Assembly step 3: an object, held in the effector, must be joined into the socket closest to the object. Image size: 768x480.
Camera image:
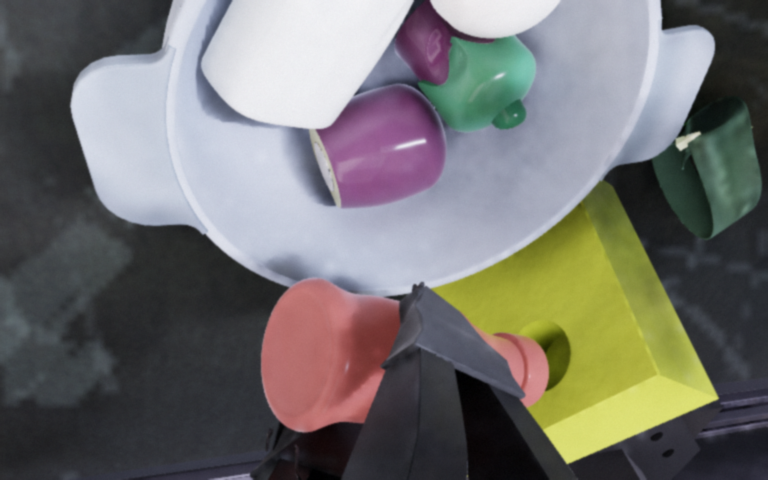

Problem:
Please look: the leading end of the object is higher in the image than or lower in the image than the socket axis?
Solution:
lower
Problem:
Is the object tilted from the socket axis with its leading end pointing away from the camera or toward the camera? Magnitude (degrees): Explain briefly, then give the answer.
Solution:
If it were straight, the object would be seen about 39° from end-on
It's seen about 38° from end-on
Its tail end leans 39 - 38 = 1° toward the camera, so its leading end points away from the camera
Final answer: away, 1 deg
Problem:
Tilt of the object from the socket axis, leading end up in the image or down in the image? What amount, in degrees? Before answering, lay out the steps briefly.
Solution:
Leading end at (520, 371)
50 mm back along its center line: (386, 359)
If it were straight, that would be at (390, 329)
The difference has a component of 29.8 px down in the image
At about 4.3 px/mm, that's 29.8 / 4.3 = 6.9 mm
Its tail end leans asin(6.9 / 50) = 8° that way, so its leading end points up in the image
Final answer: up, 8 deg
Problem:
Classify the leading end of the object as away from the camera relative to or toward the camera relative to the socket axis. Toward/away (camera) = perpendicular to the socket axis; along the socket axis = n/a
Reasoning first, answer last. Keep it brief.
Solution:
Leading end at (520, 371), socket at (538, 355)
Gap along the axis ≈ 20.1 mm
Pushed straight in, it lands at (562, 384)
Its miss has a component of 30.7 px toward the camera
Scale that way ≈ 2.73 px/mm
Offset = 30.7 / 2.73 = 11.2 mm
Final answer: toward
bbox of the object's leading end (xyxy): [493, 335, 551, 408]
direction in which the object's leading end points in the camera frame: [0.76, 0.18, 0.62]
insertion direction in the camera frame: [0.74, 0.32, 0.59]
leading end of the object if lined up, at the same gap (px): (498, 341)
